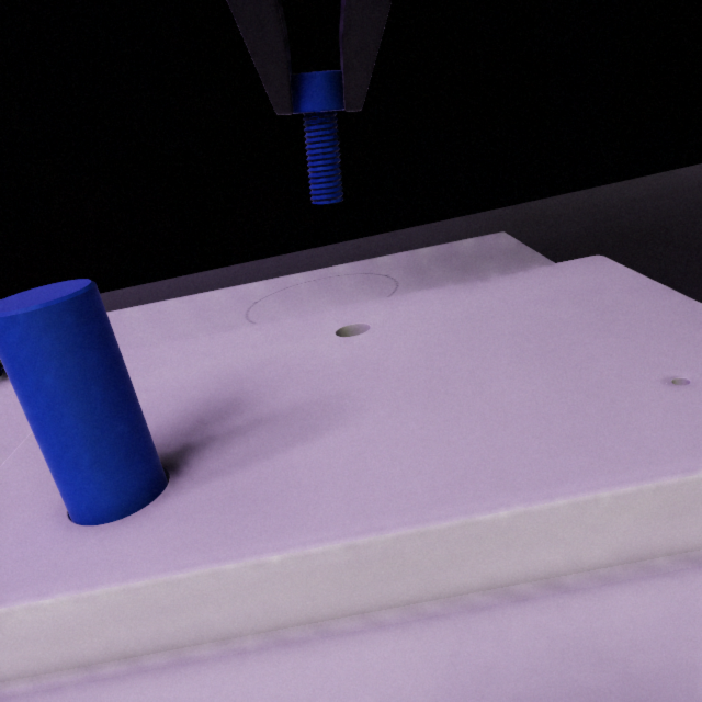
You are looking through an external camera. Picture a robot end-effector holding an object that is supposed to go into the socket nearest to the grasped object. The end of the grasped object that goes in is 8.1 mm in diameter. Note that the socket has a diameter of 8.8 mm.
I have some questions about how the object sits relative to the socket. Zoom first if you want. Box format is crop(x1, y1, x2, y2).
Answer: crop(140, 0, 530, 390)
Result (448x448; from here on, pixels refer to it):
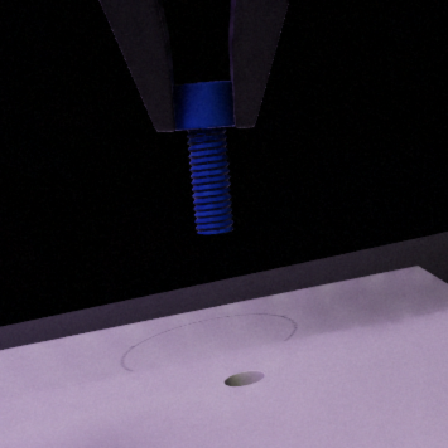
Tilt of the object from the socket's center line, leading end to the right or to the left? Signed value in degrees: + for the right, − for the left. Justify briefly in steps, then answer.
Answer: Leading end at (215, 231)
20 mm back along its center line: (206, 129)
If it were straight, that would be at (194, 131)
The difference has a component of 11.9 px to the right
At about 4.99 px/mm, that's 11.9 / 4.99 = 2.4 mm
Its rear end leans asin(2.4 / 20) = 7° that way, so its leading end points to the left
So: -7
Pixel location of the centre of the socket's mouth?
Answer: (244, 378)
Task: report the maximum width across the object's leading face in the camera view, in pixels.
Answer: 39
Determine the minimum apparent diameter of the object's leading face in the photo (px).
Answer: 5
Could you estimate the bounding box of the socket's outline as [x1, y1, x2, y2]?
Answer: [224, 370, 263, 385]
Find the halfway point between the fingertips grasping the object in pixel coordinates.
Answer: (199, 128)
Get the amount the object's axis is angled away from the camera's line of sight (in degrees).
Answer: 82
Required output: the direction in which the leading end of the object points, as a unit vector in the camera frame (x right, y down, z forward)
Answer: [0.07, 0.93, 0.37]
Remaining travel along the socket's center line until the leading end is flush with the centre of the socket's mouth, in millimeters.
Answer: 32.8 mm
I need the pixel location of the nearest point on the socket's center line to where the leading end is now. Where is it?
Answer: (214, 232)
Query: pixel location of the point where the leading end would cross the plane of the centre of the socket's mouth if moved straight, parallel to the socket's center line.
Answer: (244, 374)
